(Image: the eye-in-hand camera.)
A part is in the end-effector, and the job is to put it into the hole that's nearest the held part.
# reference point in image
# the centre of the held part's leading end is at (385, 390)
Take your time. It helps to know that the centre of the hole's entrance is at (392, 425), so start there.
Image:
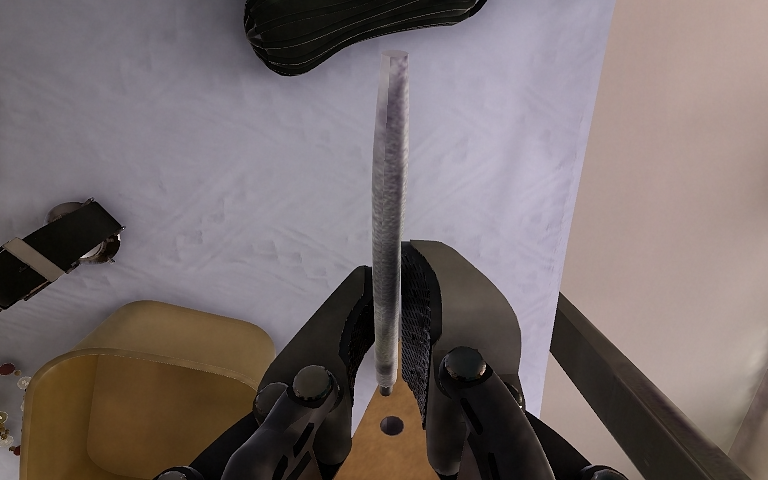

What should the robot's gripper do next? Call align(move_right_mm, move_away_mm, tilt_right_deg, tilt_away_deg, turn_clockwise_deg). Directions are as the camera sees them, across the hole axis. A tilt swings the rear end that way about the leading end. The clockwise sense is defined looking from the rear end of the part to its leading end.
align(3.1, -6.4, -1, 17, 0)
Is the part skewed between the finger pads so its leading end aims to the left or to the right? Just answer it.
left
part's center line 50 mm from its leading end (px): (387, 320)
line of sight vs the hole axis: 41 degrees
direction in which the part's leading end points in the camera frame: [-0.01, 0.77, 0.64]
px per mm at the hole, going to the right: 2.2
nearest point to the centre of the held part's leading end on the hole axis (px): (392, 401)
